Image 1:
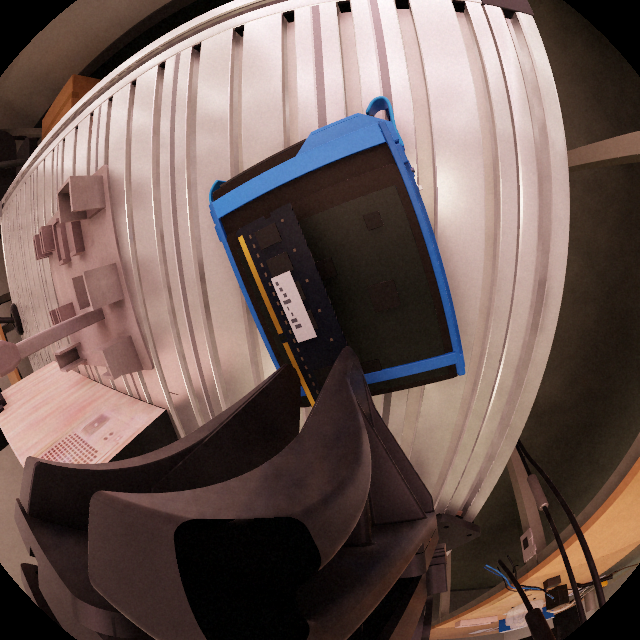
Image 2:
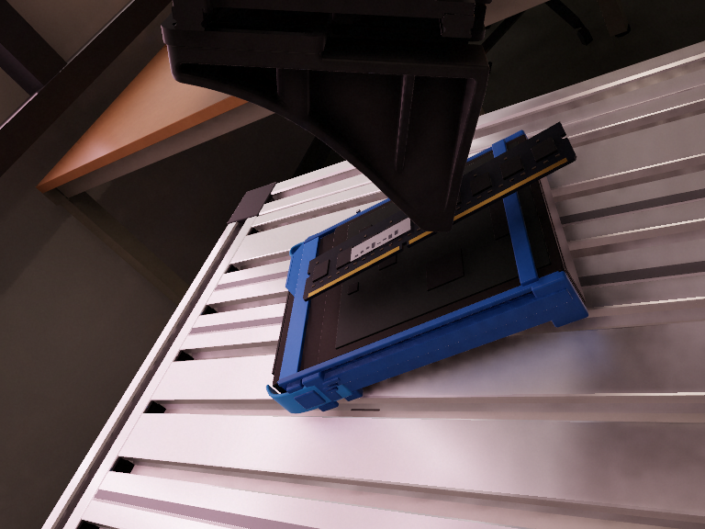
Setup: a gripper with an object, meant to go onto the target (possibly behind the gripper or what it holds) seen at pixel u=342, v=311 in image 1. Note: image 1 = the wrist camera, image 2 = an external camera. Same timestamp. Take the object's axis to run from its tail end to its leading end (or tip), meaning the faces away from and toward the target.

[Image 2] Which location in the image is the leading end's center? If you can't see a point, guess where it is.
[426, 220]
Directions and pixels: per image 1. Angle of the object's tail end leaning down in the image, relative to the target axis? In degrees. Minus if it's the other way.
-3
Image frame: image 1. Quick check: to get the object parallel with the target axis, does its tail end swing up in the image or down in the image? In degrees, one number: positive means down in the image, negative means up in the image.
3
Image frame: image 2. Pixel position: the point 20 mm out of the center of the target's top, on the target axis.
[408, 210]
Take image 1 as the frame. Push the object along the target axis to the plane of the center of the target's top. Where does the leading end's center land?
[326, 332]
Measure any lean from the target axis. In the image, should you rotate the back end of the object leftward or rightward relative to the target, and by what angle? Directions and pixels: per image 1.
Leftward, 2°
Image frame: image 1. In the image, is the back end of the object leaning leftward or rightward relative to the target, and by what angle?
Rightward, 2°
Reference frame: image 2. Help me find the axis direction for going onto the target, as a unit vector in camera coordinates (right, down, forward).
[0.56, 0.64, 0.53]
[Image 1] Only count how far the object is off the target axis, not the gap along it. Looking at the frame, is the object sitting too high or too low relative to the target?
Too low
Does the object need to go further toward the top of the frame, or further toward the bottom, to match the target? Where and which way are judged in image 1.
Further toward the top
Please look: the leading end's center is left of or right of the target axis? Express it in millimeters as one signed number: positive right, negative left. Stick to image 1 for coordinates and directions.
-8.6
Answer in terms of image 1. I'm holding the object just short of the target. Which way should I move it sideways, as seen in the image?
Right.
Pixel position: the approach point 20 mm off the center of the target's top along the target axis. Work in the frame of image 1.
[334, 324]
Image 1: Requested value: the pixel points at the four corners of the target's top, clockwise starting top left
[228, 253], [406, 180], [459, 372], [295, 405]
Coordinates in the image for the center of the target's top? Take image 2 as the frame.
[429, 238]
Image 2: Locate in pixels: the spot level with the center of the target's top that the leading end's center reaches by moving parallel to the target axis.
[447, 248]
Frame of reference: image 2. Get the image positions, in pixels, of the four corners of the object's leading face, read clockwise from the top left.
[312, 264], [562, 126], [579, 161], [305, 304]
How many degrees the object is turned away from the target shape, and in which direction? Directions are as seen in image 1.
2° counterclockwise
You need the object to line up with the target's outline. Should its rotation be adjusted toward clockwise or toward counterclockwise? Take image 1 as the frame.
It should be adjusted toward clockwise.
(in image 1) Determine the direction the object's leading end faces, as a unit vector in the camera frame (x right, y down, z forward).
[0.23, -0.28, 0.93]
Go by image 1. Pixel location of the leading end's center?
[317, 347]
